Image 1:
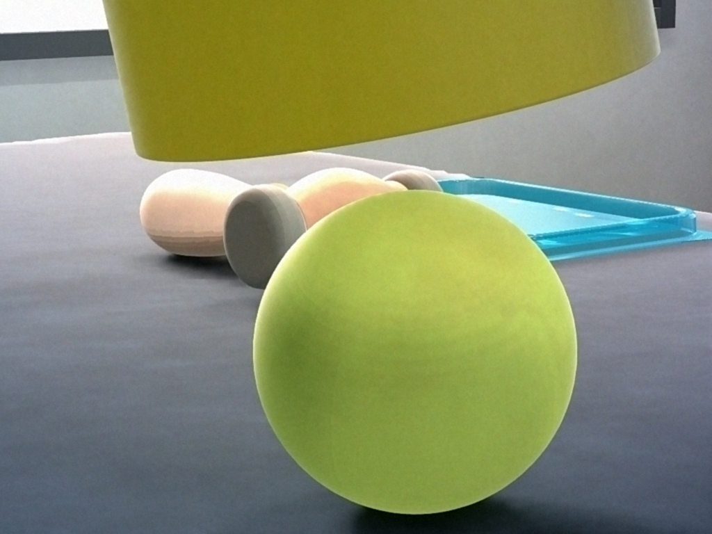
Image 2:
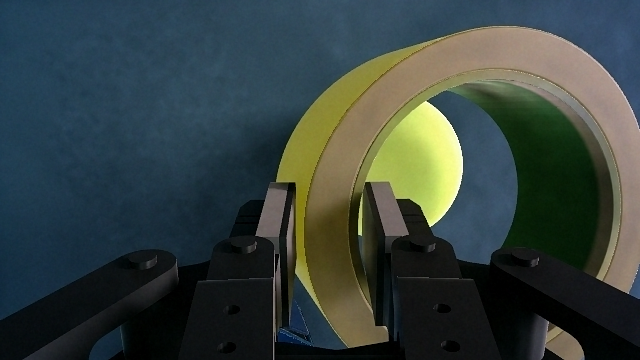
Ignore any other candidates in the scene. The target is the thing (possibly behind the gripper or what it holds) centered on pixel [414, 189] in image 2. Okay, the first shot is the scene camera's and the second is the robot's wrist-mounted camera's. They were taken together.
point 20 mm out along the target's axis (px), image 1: (415, 92)
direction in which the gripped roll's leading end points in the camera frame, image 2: [-0.22, -0.11, 0.97]

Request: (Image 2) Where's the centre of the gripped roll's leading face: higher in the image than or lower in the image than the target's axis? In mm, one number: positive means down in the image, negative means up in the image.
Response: -5

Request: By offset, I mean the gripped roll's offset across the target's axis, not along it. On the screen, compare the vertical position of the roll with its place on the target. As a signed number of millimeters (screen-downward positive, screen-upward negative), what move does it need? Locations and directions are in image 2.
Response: +5 mm

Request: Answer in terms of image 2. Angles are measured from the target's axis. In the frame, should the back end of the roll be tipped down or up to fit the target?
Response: down

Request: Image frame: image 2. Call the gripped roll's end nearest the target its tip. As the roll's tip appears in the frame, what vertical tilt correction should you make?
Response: Tip tilted up
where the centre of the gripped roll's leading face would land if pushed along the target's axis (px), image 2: (402, 178)
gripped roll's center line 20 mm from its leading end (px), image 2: (445, 203)
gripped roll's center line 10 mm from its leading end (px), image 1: (385, 50)
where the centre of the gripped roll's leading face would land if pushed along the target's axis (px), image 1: (395, 197)
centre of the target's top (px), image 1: (415, 193)
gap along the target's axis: 19 mm
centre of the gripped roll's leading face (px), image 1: (395, 101)
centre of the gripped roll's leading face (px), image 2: (421, 194)
